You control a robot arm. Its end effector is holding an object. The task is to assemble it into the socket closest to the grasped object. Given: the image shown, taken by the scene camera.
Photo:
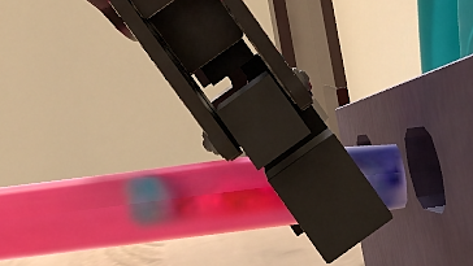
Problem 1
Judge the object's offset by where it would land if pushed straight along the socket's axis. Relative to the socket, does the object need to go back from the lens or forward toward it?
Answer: Back from the lens, 2.5 mm.
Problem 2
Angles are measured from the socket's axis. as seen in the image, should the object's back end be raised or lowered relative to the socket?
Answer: it should be lowered.
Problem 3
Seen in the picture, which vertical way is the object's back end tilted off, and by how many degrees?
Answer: Up, 4°
